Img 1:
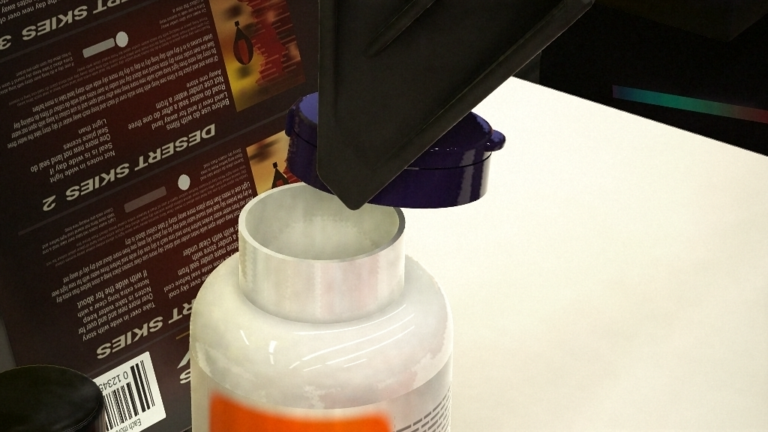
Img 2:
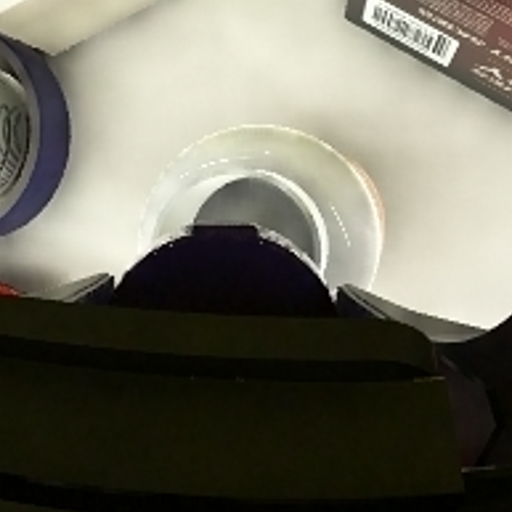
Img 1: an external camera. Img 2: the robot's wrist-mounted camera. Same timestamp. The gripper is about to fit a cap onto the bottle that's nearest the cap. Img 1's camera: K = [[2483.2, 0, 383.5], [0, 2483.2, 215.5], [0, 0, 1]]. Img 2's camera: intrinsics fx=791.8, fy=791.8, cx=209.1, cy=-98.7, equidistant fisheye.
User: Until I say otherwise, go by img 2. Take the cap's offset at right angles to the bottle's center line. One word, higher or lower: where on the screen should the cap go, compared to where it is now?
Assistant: higher
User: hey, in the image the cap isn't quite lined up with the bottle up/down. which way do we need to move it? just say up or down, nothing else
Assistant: up
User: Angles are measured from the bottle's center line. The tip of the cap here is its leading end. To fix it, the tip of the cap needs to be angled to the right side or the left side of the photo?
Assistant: It needs to be angled to the right side.
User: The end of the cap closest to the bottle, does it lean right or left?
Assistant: It leans left.
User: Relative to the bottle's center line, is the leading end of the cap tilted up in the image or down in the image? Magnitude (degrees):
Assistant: up, 5°
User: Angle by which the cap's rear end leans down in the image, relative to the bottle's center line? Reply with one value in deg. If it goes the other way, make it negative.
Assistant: 5
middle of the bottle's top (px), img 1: [321, 221]
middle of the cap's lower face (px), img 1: [387, 174]
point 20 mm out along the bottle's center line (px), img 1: [322, 145]
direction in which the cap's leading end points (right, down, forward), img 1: [-0.13, 0.94, 0.32]
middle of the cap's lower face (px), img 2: [222, 327]
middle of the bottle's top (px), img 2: [234, 252]
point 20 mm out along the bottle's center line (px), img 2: [214, 260]
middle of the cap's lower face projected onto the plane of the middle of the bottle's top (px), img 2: [235, 317]
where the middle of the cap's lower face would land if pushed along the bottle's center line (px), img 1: [386, 226]
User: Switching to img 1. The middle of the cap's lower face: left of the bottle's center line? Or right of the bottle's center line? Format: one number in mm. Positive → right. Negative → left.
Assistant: 15.1
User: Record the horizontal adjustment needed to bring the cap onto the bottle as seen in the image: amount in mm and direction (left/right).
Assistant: 15.1 mm left
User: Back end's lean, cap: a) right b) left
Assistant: a
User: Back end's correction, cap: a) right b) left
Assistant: b
